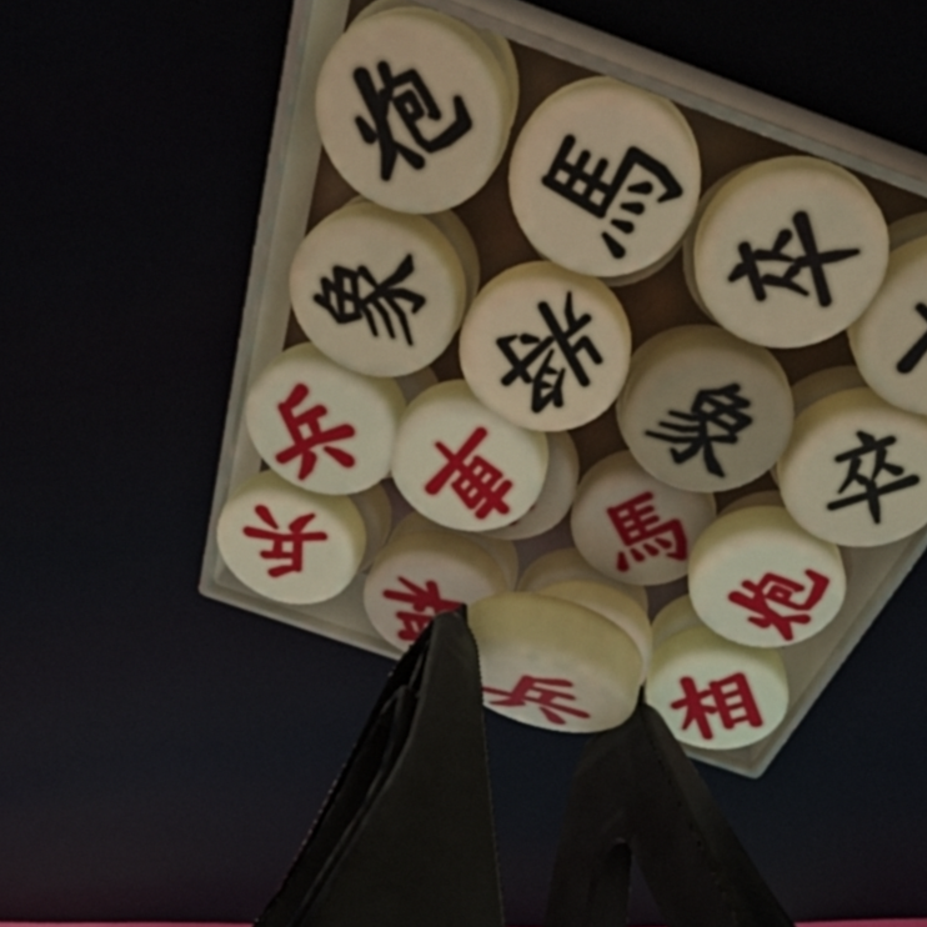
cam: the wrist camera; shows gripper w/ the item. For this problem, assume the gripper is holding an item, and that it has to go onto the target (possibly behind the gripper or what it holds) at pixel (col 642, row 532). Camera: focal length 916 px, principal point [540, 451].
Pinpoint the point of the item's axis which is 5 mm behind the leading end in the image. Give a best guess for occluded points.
[544, 667]
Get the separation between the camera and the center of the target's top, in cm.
16.8 cm
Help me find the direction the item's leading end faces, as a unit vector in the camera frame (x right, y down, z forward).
[0.25, -0.77, 0.59]
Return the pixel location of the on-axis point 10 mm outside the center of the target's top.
[640, 567]
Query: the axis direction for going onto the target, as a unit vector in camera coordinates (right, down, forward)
[0.13, -0.52, 0.85]
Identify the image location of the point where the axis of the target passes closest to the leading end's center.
[634, 687]
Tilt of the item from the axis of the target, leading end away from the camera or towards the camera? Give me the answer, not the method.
Towards
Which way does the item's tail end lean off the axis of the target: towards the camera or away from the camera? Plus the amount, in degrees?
Away, 21°
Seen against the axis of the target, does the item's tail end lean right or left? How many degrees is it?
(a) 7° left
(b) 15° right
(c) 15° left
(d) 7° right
a
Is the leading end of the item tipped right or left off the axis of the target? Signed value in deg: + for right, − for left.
7
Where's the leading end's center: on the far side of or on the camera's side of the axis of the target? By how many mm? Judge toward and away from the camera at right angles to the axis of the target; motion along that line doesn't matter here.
Camera's side, 8.2 mm
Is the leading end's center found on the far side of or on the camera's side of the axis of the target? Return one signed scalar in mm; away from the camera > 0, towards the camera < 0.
-8.2
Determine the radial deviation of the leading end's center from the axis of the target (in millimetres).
14.8 mm
